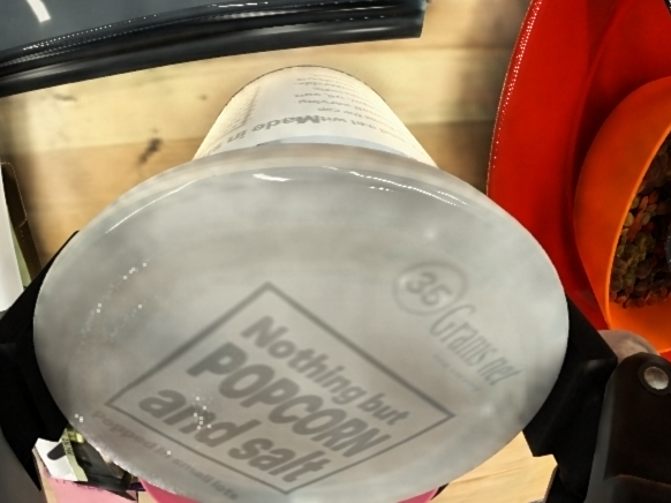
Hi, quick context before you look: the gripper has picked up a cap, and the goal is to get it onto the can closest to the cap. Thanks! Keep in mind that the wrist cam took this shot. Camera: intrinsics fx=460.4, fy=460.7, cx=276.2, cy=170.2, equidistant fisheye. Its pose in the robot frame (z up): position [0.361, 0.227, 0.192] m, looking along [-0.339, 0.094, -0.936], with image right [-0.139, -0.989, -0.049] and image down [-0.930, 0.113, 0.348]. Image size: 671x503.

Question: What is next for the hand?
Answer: Tilt the cap's rear end 5° toward the viewer, pivoting on its leading end. Move the cap 2.8 mm to the right and 6.7 mm away from the viewer. Then guide it straight on.
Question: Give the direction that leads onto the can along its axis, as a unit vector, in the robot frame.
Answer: [0.00, 0.00, -1.00]
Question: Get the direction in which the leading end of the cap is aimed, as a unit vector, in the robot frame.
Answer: [0.09, 0.00, -1.00]
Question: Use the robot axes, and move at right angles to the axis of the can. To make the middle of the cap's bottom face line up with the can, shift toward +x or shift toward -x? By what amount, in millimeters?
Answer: 7.0 mm -x
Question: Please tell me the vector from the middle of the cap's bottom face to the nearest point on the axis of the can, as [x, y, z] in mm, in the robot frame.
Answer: [-7.0, -2.2, 0.0]
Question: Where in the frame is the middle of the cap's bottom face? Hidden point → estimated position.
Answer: (299, 380)
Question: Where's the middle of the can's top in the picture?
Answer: (315, 311)
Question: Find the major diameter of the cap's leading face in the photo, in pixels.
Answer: 491
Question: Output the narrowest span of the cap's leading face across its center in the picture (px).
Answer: 345
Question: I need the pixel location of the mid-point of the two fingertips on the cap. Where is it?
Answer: (300, 256)
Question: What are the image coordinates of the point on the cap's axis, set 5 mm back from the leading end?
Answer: (299, 406)
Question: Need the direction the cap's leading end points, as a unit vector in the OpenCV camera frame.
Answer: [0.04, -0.43, 0.90]
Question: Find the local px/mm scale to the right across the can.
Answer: 4.9
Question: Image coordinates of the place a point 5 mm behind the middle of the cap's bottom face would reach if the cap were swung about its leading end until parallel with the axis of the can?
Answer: (299, 404)
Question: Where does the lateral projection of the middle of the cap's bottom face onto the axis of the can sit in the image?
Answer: (318, 407)
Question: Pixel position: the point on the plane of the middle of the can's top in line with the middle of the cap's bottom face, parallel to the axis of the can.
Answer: (300, 285)
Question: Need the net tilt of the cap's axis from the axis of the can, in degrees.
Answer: 5
